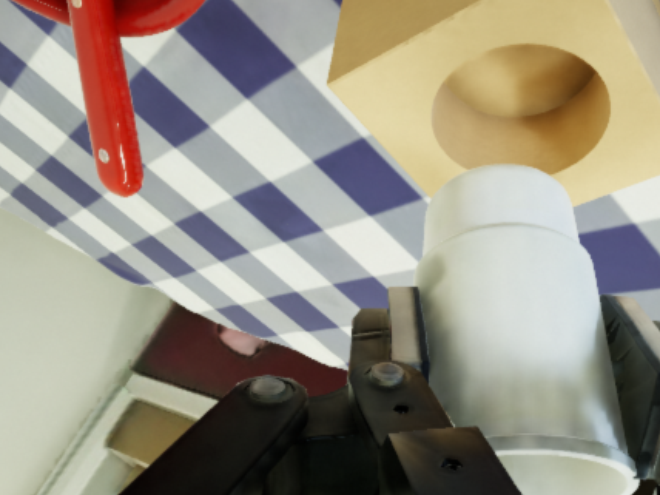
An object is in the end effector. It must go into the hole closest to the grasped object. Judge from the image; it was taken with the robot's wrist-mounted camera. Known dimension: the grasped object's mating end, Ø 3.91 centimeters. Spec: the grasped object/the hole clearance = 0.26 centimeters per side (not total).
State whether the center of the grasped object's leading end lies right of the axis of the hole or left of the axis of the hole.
left
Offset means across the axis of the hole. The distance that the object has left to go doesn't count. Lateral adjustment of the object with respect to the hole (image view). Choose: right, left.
Right
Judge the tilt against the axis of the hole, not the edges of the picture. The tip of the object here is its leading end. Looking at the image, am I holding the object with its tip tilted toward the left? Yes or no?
Yes
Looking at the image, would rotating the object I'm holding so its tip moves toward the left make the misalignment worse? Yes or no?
Yes
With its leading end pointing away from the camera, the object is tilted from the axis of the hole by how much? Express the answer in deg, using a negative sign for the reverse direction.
-5
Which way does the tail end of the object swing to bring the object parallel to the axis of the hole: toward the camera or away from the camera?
toward
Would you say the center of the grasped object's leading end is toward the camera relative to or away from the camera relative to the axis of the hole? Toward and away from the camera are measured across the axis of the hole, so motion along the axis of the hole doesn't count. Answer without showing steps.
toward
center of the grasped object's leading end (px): (496, 201)
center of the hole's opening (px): (519, 118)
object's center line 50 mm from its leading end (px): (510, 399)
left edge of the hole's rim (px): (431, 122)
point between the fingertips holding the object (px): (502, 326)
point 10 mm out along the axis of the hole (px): (519, 146)
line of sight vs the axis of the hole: 42°
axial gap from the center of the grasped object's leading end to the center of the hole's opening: 28.9 mm
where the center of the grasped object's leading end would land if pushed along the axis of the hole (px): (497, 115)
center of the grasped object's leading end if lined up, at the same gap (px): (519, 204)
